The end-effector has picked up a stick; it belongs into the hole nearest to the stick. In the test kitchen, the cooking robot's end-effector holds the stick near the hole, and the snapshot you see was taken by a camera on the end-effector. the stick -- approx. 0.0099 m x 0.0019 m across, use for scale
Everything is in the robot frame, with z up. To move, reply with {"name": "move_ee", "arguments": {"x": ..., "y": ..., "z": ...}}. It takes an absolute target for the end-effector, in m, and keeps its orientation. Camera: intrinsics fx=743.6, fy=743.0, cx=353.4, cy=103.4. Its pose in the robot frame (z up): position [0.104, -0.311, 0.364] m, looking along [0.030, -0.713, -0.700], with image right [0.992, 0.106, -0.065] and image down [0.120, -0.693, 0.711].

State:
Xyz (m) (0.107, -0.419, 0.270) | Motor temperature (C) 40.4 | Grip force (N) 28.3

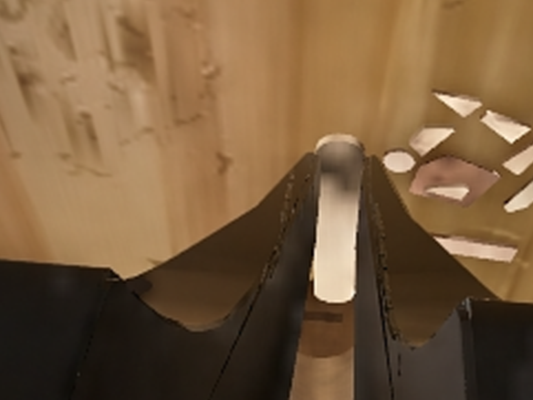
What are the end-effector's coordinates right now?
(0.107, -0.419, 0.270)

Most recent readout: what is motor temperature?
40.4 C
